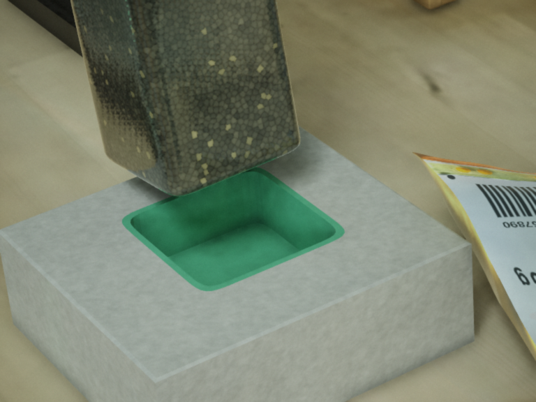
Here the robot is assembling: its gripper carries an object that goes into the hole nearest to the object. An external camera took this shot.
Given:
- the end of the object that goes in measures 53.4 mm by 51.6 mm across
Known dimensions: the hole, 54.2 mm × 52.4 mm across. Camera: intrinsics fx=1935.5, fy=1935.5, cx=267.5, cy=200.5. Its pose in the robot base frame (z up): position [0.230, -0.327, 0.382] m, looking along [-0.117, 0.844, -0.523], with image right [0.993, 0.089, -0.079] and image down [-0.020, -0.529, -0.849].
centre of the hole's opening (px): (231, 226)
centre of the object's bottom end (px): (202, 153)
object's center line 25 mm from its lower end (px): (189, 85)
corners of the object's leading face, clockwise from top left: (102, 159), (226, 109), (306, 148), (176, 202)
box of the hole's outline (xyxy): [123, 167, 342, 290]
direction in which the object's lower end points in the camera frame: [0.17, 0.89, 0.43]

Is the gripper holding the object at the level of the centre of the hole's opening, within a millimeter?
no
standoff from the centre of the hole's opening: 17 mm
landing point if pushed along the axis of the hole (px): (207, 196)
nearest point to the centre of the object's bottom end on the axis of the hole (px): (227, 182)
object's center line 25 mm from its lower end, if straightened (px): (195, 88)

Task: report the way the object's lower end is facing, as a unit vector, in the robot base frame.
[0.10, -0.10, -0.99]

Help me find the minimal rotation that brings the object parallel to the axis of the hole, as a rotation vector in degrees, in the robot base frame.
[6, 6, 0]

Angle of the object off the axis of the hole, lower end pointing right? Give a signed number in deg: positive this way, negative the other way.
4.6

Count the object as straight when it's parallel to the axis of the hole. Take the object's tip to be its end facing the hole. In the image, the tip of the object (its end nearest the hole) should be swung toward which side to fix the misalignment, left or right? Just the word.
left

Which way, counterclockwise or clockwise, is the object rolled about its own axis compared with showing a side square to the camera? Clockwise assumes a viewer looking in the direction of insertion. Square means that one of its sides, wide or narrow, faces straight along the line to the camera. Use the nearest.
counterclockwise

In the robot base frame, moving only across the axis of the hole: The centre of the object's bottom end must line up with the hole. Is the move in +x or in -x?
+x

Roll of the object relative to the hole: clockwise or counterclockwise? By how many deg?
0.2 deg counterclockwise

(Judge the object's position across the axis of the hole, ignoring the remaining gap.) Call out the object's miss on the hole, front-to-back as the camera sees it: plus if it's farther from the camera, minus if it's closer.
+21 mm

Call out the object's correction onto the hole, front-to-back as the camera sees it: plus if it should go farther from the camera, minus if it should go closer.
-21 mm

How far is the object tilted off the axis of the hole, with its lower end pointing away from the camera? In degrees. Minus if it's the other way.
-6.4

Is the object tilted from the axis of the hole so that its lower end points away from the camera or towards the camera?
towards
